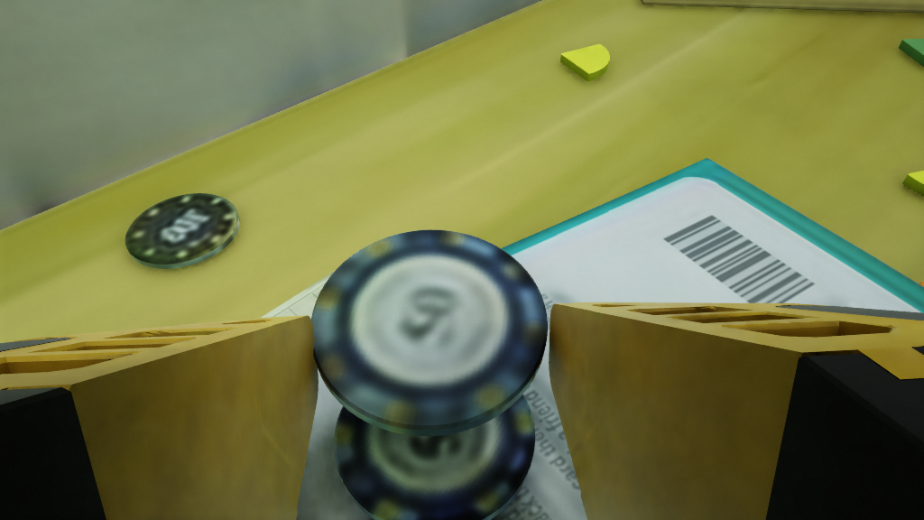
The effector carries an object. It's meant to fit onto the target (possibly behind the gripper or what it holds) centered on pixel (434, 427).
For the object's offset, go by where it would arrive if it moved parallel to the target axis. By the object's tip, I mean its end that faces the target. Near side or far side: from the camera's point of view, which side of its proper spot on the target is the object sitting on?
Far side
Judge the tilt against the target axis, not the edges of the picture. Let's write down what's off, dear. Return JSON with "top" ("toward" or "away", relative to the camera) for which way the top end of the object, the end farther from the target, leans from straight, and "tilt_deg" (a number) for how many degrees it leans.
{"top": "toward", "tilt_deg": 6.9}
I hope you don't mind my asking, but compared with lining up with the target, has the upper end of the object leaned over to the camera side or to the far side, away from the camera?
Camera side
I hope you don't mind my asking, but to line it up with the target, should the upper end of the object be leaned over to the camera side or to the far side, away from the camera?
Far side
